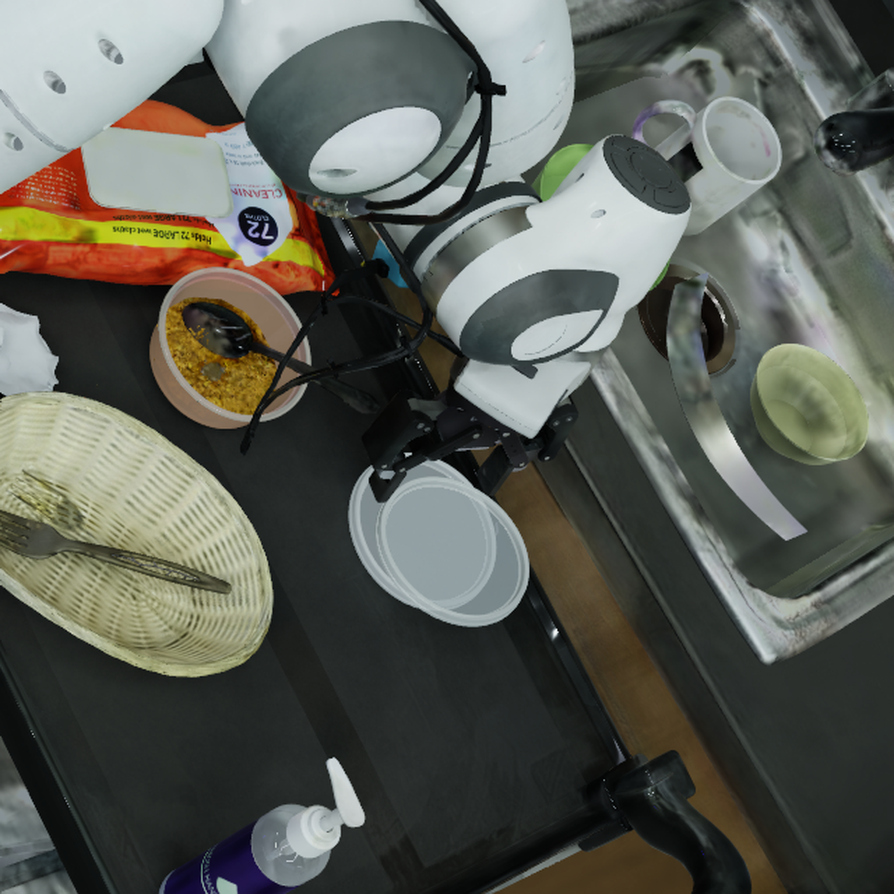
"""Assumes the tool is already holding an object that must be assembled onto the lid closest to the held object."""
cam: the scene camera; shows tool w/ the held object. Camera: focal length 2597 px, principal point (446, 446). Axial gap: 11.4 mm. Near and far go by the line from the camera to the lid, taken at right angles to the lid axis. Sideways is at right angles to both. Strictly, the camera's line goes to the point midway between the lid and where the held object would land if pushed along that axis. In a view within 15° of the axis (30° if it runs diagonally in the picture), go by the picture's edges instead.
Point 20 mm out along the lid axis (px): (441, 517)
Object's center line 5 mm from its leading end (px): (454, 548)
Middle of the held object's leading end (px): (451, 552)
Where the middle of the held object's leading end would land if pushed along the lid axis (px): (442, 558)

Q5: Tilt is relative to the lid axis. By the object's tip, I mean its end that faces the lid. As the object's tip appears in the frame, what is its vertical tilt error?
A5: Tip tilted down

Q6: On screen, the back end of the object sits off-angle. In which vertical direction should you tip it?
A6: Down
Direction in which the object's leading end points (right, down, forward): [-0.45, 0.54, 0.71]
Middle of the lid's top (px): (427, 528)
